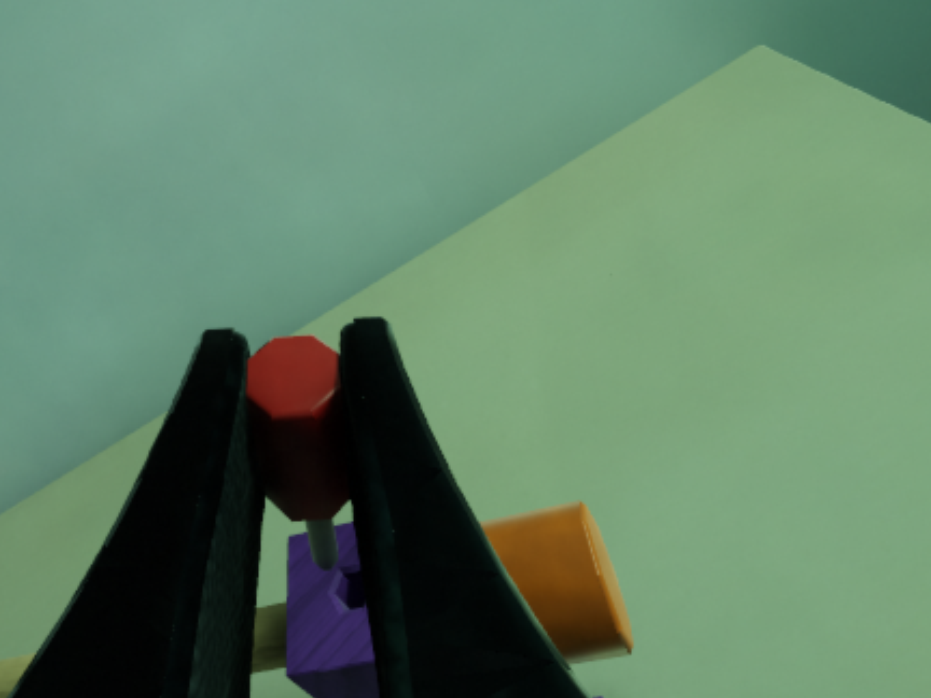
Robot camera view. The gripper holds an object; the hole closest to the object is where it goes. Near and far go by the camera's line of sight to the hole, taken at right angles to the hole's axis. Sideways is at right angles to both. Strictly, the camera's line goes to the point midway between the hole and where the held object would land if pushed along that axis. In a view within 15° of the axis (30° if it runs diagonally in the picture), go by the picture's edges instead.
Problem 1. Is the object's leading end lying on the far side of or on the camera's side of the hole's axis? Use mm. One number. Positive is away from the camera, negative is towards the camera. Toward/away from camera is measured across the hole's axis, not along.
-0.2
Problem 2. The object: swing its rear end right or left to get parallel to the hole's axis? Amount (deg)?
16° left
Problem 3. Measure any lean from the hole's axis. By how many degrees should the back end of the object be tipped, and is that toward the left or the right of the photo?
16°, toward the left.
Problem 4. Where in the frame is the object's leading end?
(327,564)
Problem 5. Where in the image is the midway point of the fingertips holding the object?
(299,374)
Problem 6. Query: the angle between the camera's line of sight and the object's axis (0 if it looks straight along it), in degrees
27
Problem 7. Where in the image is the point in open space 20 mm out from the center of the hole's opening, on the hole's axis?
(297,535)
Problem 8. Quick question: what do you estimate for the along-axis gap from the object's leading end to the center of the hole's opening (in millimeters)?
9.5
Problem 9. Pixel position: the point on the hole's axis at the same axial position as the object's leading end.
(326,564)
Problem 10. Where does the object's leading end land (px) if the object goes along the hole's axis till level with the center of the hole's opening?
(351,588)
